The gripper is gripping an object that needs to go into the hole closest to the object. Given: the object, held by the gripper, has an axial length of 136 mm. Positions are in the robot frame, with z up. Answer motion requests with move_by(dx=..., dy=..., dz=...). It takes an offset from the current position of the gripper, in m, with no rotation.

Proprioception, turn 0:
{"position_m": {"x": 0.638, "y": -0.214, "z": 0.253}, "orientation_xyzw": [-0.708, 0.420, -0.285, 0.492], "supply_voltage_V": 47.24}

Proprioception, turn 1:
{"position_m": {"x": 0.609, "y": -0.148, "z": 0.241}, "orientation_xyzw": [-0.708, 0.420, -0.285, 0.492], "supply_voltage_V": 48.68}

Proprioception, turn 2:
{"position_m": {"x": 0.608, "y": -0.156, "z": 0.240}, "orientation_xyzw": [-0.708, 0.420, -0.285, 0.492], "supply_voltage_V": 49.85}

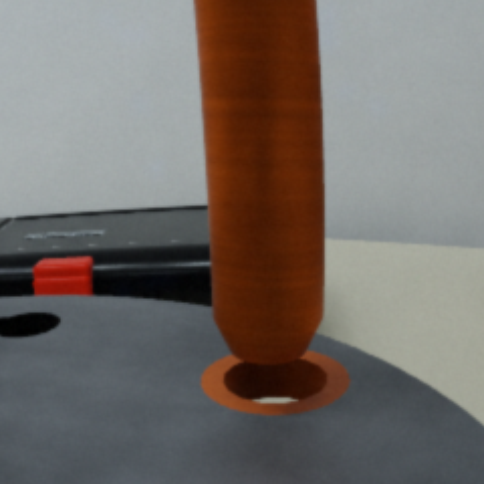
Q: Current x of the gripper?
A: 0.608 m
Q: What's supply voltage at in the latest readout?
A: 49.85 V
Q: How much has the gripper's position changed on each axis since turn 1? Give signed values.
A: {"x": -0.001, "y": -0.008, "z": -0.001}
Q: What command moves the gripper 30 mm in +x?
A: move_by(dx=0.030, dy=0.000, dz=0.000)
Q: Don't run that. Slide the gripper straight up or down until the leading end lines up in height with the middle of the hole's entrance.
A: move_by(dx=0.000, dy=0.000, dz=-0.006)
